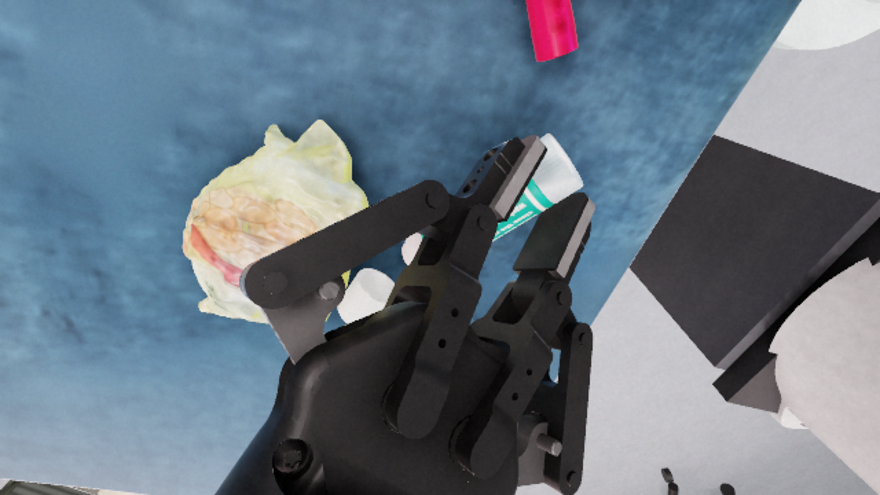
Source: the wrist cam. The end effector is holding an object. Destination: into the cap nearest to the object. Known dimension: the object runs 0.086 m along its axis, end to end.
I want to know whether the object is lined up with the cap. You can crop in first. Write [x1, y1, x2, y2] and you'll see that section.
[320, 210, 460, 350]
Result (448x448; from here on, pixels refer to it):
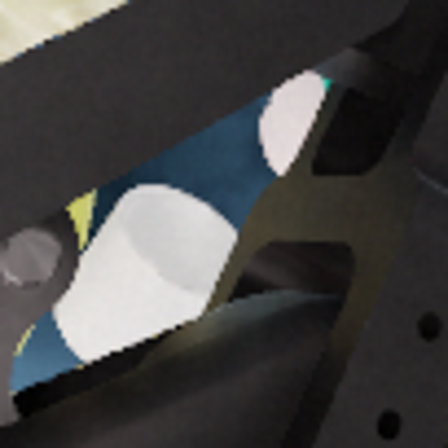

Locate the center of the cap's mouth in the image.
[187, 239]

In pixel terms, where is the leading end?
[302, 154]

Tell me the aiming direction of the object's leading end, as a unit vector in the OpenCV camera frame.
[-0.74, 0.48, 0.47]

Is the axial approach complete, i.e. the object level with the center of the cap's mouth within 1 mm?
no

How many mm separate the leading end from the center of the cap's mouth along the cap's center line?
28.2 mm

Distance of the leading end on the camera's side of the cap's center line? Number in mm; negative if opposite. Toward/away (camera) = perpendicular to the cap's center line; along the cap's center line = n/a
+3.6

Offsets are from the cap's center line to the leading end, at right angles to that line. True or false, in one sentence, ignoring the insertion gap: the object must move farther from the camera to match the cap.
True, it must move farther from the camera.

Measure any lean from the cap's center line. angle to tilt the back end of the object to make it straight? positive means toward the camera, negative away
-7°

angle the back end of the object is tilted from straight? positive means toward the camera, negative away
+7°

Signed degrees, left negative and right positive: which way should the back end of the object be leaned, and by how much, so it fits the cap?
-15°

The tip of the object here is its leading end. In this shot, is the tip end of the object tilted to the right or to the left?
It's tilted to the left.

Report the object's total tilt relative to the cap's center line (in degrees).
17 degrees
